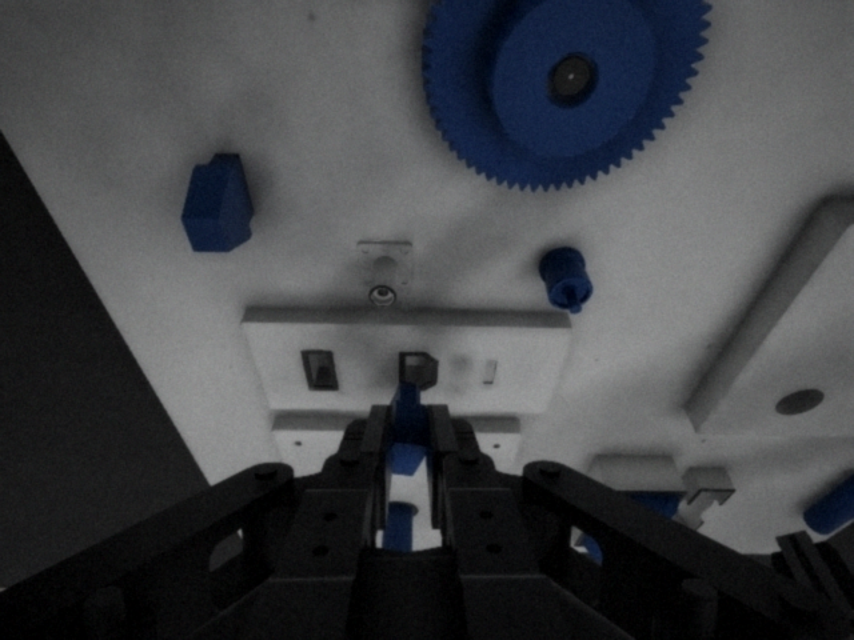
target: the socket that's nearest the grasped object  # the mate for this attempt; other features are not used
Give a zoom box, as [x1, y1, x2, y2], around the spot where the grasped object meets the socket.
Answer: [310, 320, 470, 480]
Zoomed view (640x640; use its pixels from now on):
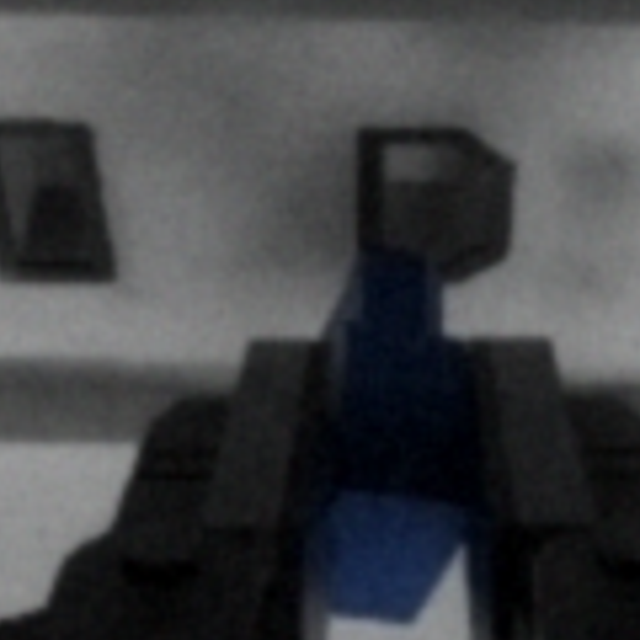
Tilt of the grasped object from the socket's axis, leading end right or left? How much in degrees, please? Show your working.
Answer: Leading end at [381, 300]
20 mm back along its center line: [379, 491]
If it were straight, that would be at [373, 487]
The difference has a component of 5.2 px right
At about 11.57 px/mm, that's 5.2 / 11.57 = 0.4 mm
Its back end leans asin(0.4 / 20) = 1° that way, so its leading end points left
=> Left, 1 deg
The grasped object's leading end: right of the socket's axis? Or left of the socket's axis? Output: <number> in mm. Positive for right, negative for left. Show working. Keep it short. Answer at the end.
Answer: Leading end at [381, 300], socket at [434, 210]
Gap along the axis ≈ 8.0 mm
Pushed straight in, it lands at [383, 234]
Its miss has a component of 49.9 px left
Scale that way ≈ 10.38 px/mm
Offset = 49.9 / 10.38 = 4.8 mm
=> -4.8
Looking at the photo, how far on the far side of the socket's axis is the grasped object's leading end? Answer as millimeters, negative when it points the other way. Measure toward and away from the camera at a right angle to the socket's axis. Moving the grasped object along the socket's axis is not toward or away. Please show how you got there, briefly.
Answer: Leading end at [381, 300], socket at [434, 210]
Gap along the axis ≈ 8.0 mm
Pushed straight in, it lands at [383, 234]
Its miss has a component of 25.1 px away from the camera
Scale that way ≈ 6.67 px/mm
Offset = 25.1 / 6.67 = 3.8 mm
=> 3.8
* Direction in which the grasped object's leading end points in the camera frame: [-0.02, -0.72, 0.70]
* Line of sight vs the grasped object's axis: 55 deg
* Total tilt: 2 deg
